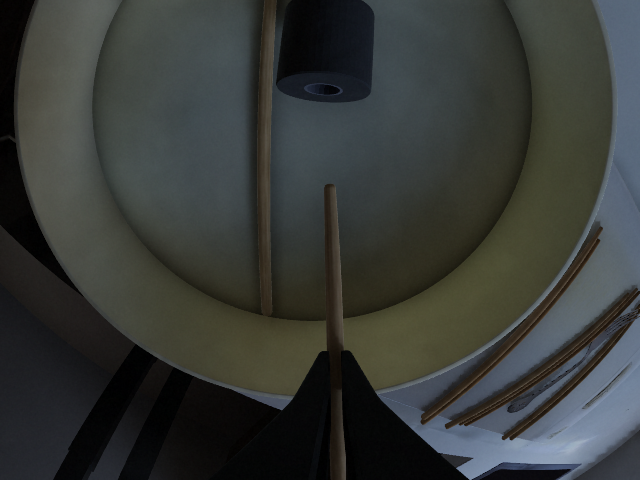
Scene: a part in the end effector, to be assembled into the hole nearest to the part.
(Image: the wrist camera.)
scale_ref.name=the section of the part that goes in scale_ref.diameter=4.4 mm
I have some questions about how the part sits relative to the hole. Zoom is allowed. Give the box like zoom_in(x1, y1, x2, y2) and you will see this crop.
zoom_in(190, 50, 460, 320)
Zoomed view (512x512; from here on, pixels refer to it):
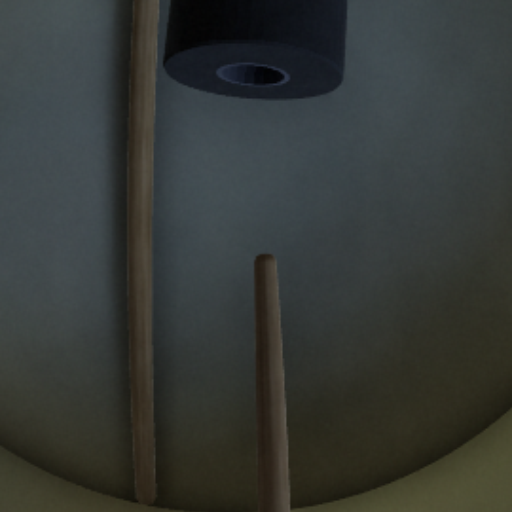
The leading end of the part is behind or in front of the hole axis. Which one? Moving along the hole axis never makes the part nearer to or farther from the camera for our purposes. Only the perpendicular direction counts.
Behind
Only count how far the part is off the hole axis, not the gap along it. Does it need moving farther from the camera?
No.
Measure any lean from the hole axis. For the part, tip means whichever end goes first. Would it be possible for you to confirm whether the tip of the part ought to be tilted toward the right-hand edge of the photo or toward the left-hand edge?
It ought to be tilted toward the right-hand edge.
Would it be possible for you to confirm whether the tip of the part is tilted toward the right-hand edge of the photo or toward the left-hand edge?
It is tilted toward the left-hand edge.
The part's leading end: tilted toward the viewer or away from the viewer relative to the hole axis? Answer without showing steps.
Away
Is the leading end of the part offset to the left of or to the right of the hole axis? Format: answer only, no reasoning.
Right
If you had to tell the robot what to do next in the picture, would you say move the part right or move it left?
I'd say move it left.
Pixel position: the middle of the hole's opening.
x=253, y=75
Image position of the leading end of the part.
x=264, y=253
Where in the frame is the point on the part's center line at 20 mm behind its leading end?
x=269, y=373
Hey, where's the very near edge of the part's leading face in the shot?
x=265, y=252
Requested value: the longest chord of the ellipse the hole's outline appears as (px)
63 px
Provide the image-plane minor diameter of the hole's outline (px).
19 px
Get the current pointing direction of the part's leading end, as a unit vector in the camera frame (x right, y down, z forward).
[-0.04, -0.99, -0.12]
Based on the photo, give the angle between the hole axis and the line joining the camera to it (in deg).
72°
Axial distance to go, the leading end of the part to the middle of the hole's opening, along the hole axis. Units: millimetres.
29.7 mm
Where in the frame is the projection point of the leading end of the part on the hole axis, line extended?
x=238, y=251
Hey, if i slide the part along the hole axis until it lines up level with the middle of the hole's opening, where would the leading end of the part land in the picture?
x=278, y=81
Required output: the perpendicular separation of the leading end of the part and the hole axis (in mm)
4.8 mm
